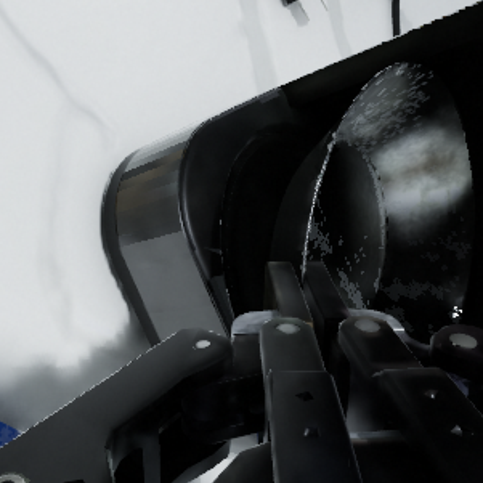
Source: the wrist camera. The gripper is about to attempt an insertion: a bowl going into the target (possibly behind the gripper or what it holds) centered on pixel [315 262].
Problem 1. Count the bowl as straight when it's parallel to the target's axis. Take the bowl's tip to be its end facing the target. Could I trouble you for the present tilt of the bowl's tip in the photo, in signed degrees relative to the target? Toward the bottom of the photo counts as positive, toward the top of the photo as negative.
-15°

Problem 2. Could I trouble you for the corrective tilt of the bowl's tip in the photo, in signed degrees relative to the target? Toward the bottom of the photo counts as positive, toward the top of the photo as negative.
+15°

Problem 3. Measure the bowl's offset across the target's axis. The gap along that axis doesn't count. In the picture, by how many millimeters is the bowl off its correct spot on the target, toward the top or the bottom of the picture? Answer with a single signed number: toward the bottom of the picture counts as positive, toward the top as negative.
-2.2 mm

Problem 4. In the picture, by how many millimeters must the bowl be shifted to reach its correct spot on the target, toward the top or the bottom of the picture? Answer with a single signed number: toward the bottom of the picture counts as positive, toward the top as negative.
+2.2 mm

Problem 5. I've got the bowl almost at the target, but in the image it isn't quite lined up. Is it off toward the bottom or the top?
top

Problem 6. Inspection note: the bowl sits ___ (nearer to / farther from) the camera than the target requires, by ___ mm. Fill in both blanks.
Nearer to, 11.0 mm

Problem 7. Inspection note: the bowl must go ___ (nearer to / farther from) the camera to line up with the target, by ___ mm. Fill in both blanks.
Farther from, 11.0 mm

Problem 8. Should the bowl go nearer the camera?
No
